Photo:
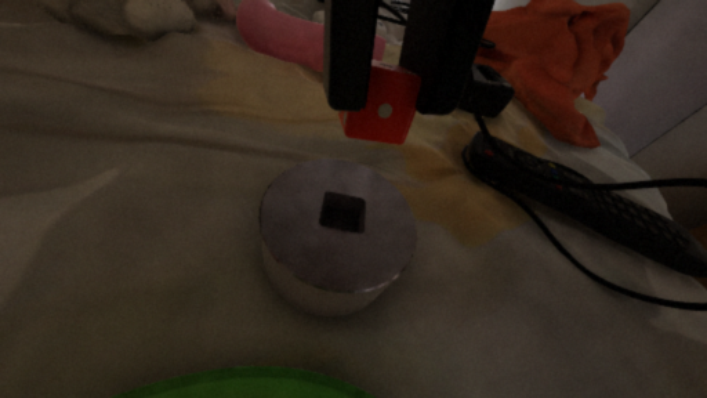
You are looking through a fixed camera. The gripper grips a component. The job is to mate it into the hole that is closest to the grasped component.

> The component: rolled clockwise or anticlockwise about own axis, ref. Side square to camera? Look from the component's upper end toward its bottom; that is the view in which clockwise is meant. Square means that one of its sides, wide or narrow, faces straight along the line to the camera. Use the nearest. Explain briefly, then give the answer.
Across its bottom, its midline runs from (340, 126) to (394, 135)
Square to the camera, that would run from (340, 123) to (396, 138)
So it's rolled about 18° anticlockwise
Answer: Anticlockwise
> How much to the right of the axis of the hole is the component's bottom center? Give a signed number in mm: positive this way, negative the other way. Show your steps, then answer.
Bottom at (368, 131), hole at (343, 211)
Gap along the axis ≈ 33.4 mm
Pushed straight in, it lands at (342, 206)
Its miss has a component of 3.0 px to the left
Scale that way ≈ 2.69 px/mm
Offset = 3.0 / 2.69 = 1.1 mm
Answer: -1.1
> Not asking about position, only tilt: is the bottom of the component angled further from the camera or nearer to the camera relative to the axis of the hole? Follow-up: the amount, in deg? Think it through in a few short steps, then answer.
Bottom at (368, 131)
10 mm back along its center line: (378, 91)
If it were straight, that would be at (380, 94)
The difference has a component of 3.7 px further from the camera
At about 1.78 px/mm, that's 3.7 / 1.78 = 2.1 mm
Its upper end leans asin(2.1 / 10) = 12° that way, so its bottom points nearer to the camera
Answer: 12° nearer
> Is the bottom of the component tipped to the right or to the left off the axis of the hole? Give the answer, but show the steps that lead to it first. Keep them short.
Bottom at (368, 131)
10 mm back along its center line: (378, 91)
If it were straight, that would be at (380, 94)
The difference has a component of 3.1 px to the left
At about 4.24 px/mm, that's 3.1 / 4.24 = 0.7 mm
Its upper end leans asin(0.7 / 10) = 4° that way, so its bottom points to the right
Answer: Right
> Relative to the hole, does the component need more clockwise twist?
Yes.
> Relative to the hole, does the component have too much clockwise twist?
No.
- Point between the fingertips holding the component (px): (381, 100)
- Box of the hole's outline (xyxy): [318, 190, 365, 234]
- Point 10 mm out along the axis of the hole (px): (350, 193)
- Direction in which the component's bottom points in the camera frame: [-0.21, 0.78, 0.59]
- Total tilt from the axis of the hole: 13°
